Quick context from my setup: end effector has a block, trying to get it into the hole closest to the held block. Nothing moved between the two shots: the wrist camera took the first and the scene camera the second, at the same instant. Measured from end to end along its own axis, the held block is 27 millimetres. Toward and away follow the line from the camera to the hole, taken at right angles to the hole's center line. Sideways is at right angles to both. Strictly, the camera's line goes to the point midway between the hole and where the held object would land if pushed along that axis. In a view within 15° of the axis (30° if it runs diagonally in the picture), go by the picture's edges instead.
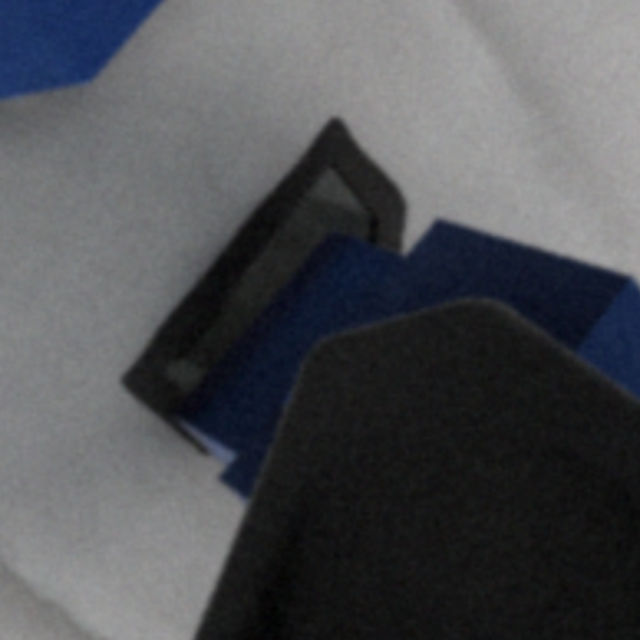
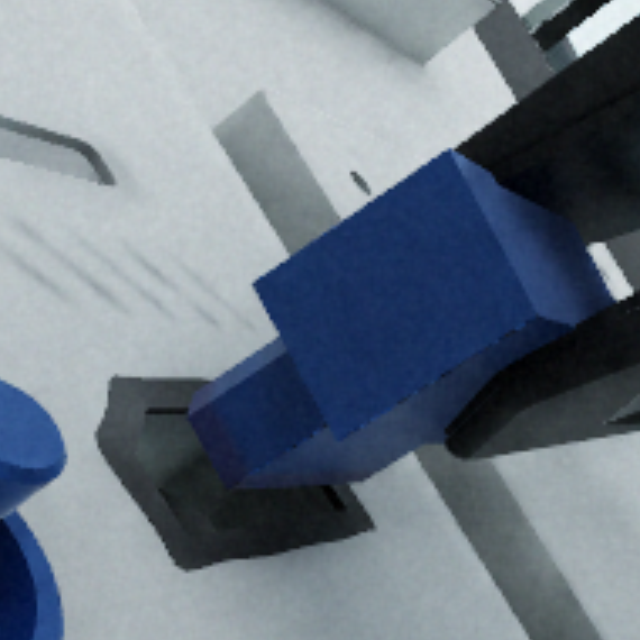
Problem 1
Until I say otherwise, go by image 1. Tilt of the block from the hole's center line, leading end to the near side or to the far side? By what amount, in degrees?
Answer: 3° to the far side
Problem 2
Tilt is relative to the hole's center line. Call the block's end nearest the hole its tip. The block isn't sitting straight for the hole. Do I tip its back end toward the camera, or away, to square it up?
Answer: Away
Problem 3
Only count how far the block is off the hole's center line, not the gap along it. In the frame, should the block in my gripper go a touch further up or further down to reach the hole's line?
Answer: up
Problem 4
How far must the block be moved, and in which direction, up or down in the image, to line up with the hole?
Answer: 3.1 mm up
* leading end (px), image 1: (284,355)
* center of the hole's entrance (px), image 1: (289,307)
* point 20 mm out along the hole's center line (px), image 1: (496,396)
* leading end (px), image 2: (276,441)
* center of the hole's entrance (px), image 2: (240,465)
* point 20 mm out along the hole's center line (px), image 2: (444,316)
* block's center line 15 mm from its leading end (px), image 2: (430,343)
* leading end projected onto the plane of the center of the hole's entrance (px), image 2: (260,453)
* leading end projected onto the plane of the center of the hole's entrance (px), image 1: (269,347)
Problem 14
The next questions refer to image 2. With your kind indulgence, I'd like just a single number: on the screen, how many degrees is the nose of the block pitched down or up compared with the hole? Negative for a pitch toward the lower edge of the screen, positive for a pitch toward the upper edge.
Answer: +3°
